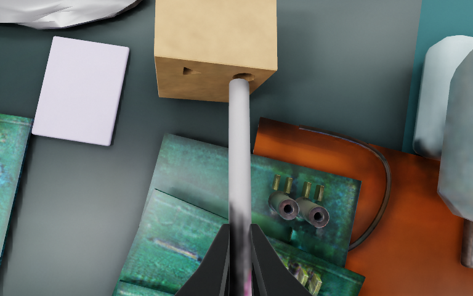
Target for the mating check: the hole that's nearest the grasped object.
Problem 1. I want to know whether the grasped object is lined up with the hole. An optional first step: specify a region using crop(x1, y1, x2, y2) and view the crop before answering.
crop(190, 60, 290, 160)
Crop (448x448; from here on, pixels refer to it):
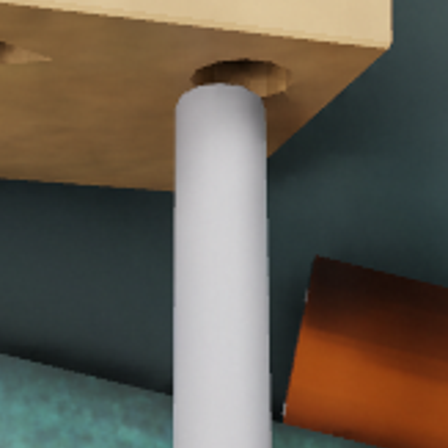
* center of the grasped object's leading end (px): [220, 103]
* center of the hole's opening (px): [242, 79]
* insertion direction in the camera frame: [0.00, -1.00, 0.09]
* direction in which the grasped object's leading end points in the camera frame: [0.00, -0.97, 0.23]
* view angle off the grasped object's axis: 62°
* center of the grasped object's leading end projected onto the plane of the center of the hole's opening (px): [220, 86]

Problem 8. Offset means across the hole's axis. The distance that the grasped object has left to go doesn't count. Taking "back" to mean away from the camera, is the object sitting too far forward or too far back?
too far back

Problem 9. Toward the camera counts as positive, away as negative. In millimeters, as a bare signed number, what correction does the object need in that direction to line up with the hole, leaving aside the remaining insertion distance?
2

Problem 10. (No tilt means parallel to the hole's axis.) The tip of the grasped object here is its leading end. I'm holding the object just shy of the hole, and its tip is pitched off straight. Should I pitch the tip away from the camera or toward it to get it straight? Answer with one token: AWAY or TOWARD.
TOWARD

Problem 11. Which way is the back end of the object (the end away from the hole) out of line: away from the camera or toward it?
Toward it

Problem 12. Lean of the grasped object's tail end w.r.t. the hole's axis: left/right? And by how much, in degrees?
0°
